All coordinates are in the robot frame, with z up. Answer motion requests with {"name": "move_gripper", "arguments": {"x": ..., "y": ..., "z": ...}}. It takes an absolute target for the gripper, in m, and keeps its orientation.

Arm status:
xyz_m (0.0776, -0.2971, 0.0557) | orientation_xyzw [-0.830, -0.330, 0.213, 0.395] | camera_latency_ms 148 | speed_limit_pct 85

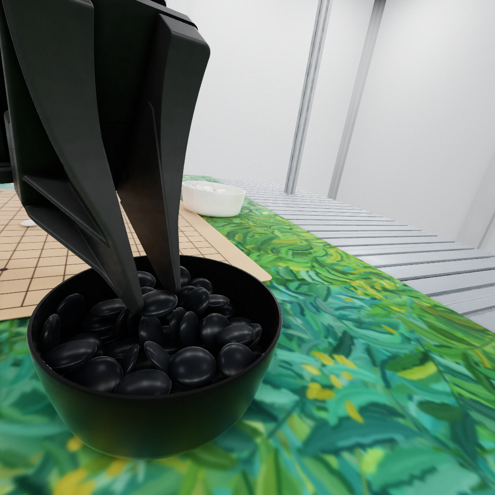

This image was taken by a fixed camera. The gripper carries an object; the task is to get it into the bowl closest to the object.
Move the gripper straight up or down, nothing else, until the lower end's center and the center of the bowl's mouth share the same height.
{"name": "move_gripper", "arguments": {"x": 0.0776, "y": -0.2971, "z": 0.0527}}
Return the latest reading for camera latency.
148 ms
